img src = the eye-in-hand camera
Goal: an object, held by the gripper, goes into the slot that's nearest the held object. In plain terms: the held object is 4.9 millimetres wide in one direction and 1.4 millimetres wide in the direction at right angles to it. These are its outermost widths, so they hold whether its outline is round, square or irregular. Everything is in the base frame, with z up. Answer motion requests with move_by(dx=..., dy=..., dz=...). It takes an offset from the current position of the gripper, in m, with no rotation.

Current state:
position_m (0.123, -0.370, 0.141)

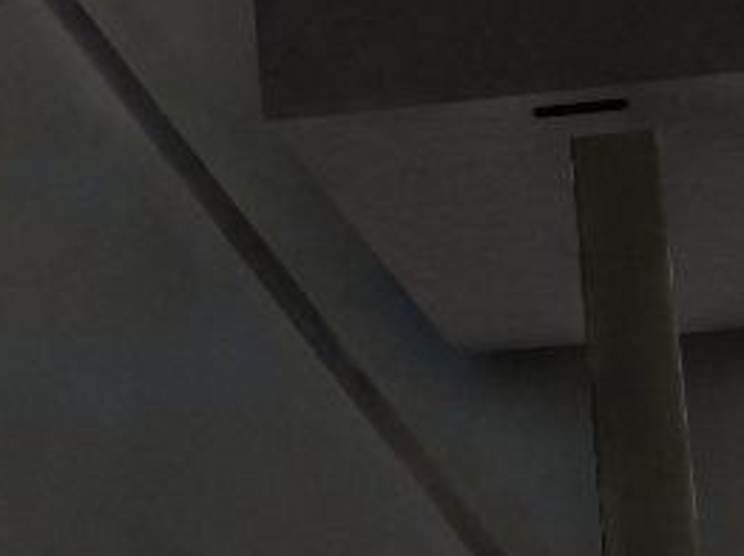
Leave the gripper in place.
move_by(dx=0.000, dy=0.000, dz=0.000)
